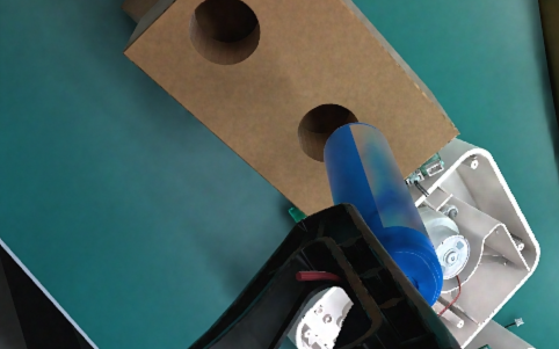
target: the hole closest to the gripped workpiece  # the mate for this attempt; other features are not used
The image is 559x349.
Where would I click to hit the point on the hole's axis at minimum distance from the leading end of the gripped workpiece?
(338, 169)

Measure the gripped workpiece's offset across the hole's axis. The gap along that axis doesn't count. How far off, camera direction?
3.8 mm too close to the camera.

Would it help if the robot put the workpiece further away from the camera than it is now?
Yes

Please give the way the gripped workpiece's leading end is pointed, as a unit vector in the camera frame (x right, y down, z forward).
[-0.15, -0.46, 0.88]

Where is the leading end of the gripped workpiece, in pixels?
(355, 151)

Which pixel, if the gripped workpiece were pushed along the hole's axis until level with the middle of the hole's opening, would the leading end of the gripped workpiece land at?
(344, 117)

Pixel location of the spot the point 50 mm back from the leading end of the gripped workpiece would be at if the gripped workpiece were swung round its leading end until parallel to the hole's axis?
(387, 248)

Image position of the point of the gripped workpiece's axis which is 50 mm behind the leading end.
(386, 246)

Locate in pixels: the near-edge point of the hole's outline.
(320, 105)

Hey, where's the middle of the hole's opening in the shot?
(329, 133)

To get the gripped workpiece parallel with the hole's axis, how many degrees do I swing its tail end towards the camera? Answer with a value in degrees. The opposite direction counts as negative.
0
